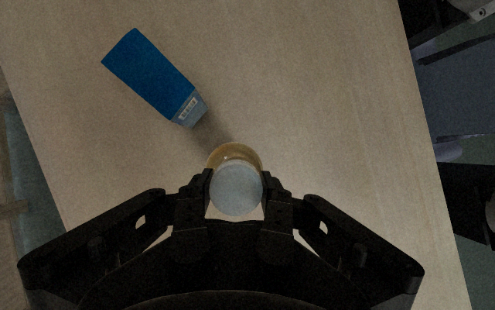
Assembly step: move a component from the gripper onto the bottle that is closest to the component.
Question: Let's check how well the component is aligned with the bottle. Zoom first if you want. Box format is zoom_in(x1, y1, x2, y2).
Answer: zoom_in(190, 140, 290, 240)
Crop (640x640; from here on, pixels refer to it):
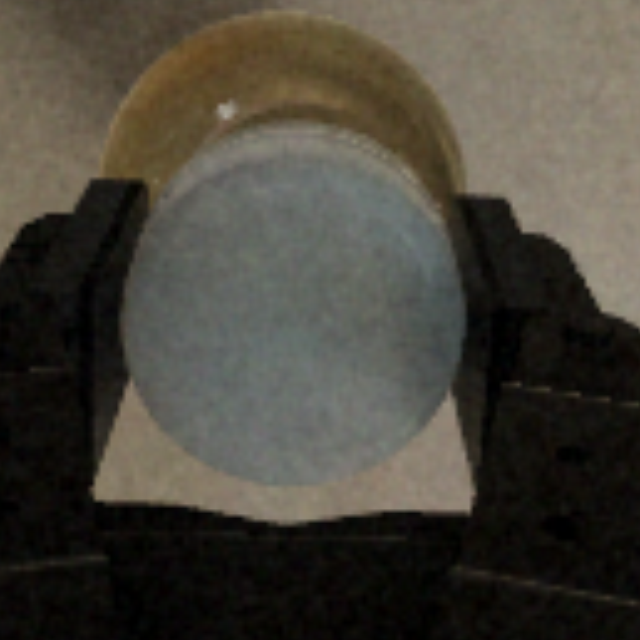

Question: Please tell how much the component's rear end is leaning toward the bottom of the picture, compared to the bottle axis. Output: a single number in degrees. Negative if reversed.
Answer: +7

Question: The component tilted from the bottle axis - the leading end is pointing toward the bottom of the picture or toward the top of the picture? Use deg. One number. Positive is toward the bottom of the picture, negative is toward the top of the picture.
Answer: -7

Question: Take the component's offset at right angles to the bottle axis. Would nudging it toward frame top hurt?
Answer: No

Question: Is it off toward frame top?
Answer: No

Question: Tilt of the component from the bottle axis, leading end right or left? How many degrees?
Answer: 4° right

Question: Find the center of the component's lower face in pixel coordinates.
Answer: [295, 276]

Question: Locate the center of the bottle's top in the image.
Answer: [303, 236]

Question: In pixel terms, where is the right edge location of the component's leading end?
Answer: [453, 276]

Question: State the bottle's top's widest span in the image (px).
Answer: 266

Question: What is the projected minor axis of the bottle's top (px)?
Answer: 258

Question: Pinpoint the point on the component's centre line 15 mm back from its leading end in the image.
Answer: [294, 315]

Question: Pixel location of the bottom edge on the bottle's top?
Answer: [303, 367]

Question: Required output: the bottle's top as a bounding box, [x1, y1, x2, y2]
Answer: [170, 105, 433, 366]

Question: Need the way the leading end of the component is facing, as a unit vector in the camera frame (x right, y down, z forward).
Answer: [-0.05, -0.16, 0.99]

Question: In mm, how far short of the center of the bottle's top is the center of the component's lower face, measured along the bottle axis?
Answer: Unclear when looking along the axis: probably 0 to 12 mm. A look from the side would help.

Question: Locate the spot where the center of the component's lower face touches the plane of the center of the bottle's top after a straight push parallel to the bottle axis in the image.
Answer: [293, 269]

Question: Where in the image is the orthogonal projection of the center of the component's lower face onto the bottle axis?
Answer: [306, 242]
